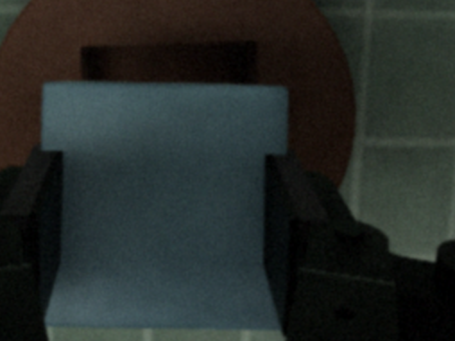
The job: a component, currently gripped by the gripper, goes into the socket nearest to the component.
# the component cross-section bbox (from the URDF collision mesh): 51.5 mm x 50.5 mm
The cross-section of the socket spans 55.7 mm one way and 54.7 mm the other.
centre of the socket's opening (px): (171, 126)
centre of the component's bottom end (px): (161, 173)
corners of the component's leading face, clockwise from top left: (71, 81), (254, 84), (252, 267), (66, 264)
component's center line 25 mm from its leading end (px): (162, 187)
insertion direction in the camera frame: [-0.02, -0.21, 0.98]
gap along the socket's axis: 32.7 mm
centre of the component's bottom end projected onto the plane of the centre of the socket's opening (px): (159, 135)

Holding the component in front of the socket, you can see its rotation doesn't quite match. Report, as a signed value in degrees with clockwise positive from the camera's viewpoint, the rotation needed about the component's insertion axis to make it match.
-3 degrees

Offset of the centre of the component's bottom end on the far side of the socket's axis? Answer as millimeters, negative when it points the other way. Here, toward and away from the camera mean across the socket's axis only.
+2.4

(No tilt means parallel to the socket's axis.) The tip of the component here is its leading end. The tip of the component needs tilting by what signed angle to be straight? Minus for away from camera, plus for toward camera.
+15°

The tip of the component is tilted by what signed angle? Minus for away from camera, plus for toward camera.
-15°
